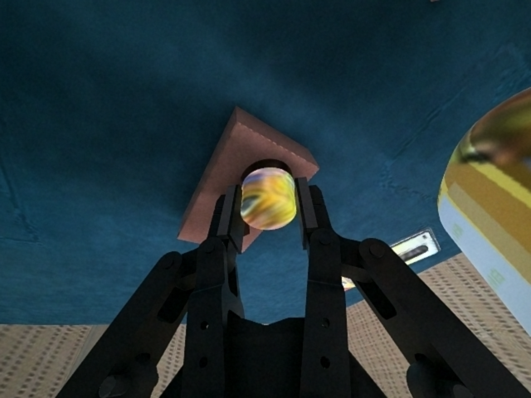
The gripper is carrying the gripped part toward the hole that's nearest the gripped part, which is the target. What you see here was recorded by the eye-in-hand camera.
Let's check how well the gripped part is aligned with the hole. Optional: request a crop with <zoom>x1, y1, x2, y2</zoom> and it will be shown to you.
<zoom>210, 140, 310, 240</zoom>
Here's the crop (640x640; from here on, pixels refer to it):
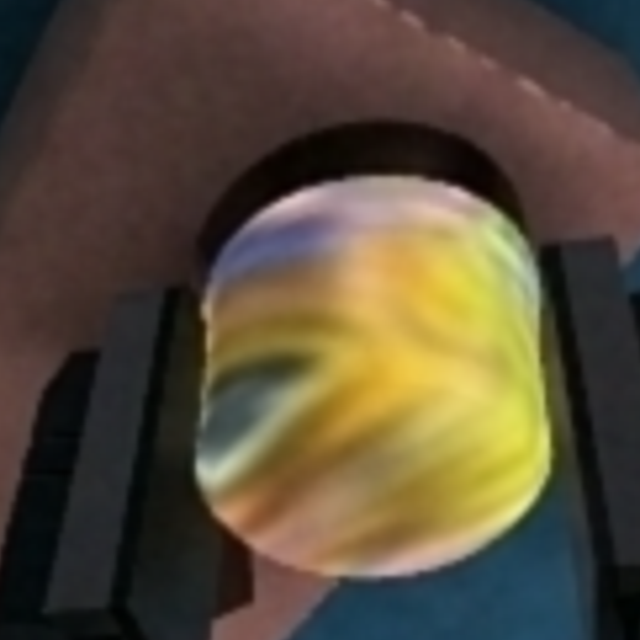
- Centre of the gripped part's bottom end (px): (371, 305)
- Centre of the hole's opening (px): (360, 269)
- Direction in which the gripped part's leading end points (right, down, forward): [-0.01, -0.75, 0.67]
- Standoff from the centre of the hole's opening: 6.0 mm
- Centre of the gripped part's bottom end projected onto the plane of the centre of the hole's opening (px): (364, 270)
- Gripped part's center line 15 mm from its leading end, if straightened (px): (394, 405)
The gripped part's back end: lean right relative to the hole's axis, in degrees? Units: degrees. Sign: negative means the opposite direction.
-8
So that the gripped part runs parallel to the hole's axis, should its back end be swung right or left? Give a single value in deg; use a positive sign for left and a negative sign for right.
-8
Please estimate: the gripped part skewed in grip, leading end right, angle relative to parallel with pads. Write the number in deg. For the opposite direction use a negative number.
-1
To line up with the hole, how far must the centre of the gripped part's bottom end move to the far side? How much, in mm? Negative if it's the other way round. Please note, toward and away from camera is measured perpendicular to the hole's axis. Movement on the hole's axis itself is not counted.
-0.2
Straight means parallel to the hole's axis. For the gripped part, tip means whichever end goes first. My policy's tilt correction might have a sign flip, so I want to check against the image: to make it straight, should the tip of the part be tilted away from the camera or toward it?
The tip should be tilted away from the camera.
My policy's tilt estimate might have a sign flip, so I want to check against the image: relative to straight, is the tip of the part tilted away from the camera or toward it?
The tip is tilted toward the camera.
